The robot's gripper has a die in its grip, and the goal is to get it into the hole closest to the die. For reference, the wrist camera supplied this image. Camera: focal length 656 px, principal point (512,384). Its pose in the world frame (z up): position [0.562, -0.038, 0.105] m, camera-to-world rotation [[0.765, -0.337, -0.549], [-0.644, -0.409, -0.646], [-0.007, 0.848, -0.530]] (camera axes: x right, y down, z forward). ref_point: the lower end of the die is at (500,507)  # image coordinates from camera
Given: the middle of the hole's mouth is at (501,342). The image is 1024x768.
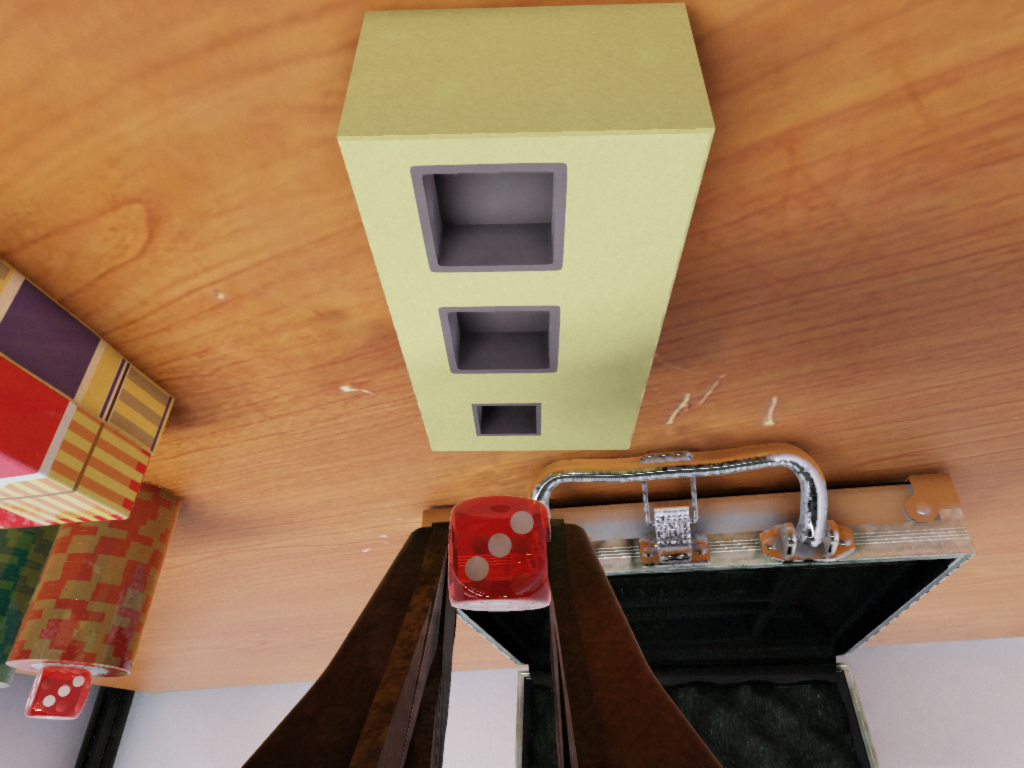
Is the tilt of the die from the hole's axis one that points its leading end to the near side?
yes

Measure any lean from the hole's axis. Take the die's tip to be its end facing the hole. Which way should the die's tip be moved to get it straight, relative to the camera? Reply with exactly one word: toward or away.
away

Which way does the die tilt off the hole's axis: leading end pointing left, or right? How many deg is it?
1 degree left

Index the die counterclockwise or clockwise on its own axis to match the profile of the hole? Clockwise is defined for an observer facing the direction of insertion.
counterclockwise

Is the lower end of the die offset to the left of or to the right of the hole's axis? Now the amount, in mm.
0.3 mm right

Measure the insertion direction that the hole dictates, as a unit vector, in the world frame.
[0.00, 0.00, -1.00]

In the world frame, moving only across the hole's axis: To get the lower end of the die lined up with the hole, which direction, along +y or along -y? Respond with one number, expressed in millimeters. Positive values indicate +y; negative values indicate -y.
1.6

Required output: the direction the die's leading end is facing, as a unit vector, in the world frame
[0.06, 0.10, -0.99]

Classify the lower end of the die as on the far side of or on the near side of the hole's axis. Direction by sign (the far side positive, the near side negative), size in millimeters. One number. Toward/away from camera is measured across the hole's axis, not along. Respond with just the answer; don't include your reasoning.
1.9

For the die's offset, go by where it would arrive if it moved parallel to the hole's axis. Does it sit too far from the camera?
Yes.

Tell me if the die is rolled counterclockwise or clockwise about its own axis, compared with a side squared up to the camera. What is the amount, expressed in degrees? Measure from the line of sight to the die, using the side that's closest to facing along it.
1 degree counterclockwise

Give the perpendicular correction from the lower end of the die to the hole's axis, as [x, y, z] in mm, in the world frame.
[1.0, 1.6, 0.0]

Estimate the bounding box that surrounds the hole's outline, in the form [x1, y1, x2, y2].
[446, 310, 552, 369]

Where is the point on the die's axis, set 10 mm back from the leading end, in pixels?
(500,568)

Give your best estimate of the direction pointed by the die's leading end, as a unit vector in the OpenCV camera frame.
[-0.01, -0.90, 0.43]

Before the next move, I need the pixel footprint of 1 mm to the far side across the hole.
3.0

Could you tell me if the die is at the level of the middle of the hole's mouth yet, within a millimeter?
no

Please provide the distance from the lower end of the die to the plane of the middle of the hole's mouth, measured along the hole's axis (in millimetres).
32.8

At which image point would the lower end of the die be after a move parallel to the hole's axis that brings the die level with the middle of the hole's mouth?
(503,347)

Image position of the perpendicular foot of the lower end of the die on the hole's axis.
(498,503)
